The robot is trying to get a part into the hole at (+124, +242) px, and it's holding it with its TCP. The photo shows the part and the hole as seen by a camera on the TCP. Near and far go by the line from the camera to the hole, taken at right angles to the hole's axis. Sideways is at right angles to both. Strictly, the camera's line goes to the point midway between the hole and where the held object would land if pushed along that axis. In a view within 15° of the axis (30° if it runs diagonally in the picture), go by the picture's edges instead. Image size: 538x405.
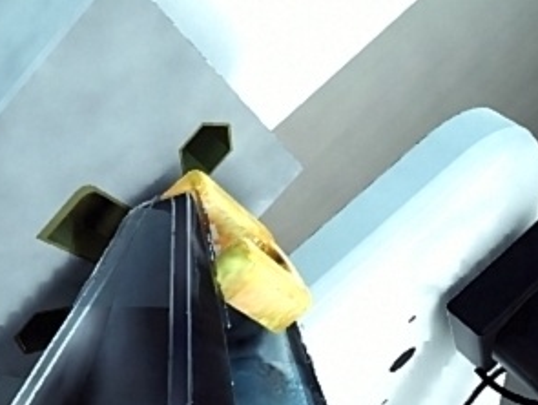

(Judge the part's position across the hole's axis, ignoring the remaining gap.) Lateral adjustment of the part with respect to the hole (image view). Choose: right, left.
Left
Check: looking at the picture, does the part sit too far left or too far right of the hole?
Too far right
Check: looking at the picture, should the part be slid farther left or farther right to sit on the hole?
Farther left
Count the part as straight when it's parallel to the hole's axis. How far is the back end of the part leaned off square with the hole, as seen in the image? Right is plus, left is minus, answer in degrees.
-8°
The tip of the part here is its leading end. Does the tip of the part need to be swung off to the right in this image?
No.
